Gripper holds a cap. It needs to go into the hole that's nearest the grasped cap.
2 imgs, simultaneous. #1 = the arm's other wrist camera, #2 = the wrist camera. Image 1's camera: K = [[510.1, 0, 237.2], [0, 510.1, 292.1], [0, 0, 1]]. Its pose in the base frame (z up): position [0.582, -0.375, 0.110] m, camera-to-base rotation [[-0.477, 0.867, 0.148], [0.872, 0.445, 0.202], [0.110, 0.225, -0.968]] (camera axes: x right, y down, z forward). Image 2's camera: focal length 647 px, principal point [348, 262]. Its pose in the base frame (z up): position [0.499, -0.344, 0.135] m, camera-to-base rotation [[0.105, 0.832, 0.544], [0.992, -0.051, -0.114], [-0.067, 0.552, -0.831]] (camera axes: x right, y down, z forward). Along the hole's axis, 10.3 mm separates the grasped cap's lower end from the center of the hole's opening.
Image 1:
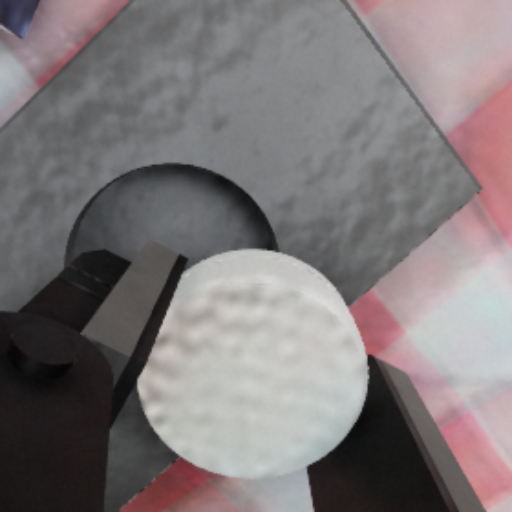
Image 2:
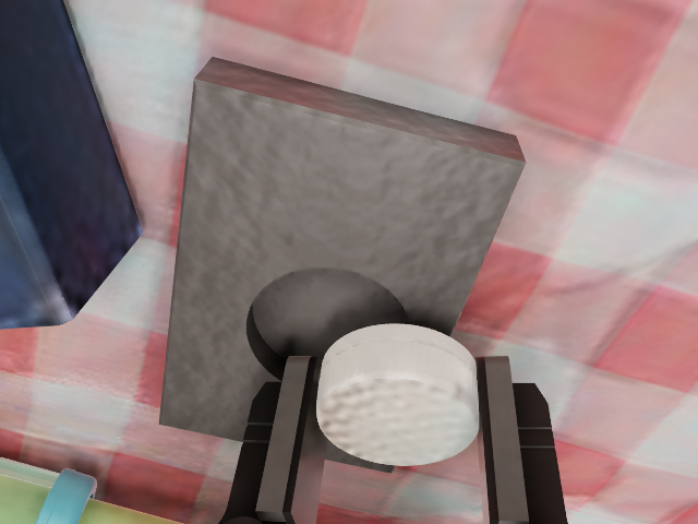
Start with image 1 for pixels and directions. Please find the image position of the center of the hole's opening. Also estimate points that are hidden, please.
[174, 273]

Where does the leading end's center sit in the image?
[251, 347]

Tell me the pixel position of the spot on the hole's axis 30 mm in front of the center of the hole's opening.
[172, 318]

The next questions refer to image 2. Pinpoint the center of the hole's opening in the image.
[328, 335]

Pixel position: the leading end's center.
[399, 374]

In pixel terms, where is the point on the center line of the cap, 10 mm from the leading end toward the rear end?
[397, 412]

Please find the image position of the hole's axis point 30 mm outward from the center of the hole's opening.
[314, 431]

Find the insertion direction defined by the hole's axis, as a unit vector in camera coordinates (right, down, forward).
[0.07, -0.55, 0.83]

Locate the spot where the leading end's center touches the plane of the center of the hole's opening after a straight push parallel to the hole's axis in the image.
[399, 345]

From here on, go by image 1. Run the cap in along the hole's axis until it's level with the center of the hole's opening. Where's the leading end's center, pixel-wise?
[244, 330]

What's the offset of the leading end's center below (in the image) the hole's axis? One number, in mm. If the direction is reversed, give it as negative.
11.4

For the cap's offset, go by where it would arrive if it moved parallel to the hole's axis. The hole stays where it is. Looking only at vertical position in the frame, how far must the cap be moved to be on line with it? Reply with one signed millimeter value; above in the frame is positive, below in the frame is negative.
+11.4 mm

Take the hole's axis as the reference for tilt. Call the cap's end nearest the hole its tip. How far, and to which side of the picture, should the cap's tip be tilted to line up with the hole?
7° to the left

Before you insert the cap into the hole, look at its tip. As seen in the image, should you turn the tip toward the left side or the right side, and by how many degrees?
The left side, 7 degrees

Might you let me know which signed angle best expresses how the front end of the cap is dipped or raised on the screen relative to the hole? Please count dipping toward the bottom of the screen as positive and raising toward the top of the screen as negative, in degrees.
-7°

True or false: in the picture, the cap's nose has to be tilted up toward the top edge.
False
